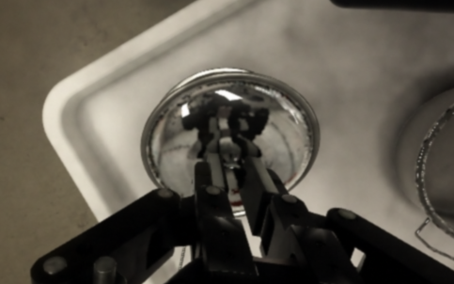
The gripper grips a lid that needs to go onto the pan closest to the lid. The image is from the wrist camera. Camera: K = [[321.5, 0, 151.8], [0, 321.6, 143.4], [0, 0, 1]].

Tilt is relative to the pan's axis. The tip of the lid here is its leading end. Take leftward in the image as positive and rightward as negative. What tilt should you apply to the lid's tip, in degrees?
-2.7°

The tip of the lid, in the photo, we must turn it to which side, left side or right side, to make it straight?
right

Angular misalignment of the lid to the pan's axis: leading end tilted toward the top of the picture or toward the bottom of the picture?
Up

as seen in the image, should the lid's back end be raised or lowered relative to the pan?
it should be raised.

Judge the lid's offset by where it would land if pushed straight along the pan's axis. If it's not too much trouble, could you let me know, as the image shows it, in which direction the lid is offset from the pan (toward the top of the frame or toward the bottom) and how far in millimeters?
Toward the top of the frame, 3.3 mm
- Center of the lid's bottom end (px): (226, 151)
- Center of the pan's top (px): (222, 146)
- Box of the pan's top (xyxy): [146, 67, 303, 218]
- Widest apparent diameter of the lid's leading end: 179 px
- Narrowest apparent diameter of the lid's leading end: 139 px
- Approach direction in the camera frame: [0.14, -0.20, 0.97]
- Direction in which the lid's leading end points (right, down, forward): [0.08, -0.59, 0.80]

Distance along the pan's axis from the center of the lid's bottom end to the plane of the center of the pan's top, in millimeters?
Unclear from nearly end-on: about 17 to 39 mm. A look from the side would help.
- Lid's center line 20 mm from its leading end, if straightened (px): (229, 160)
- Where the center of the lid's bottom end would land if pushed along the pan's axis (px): (222, 141)
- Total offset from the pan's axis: 3.3 mm
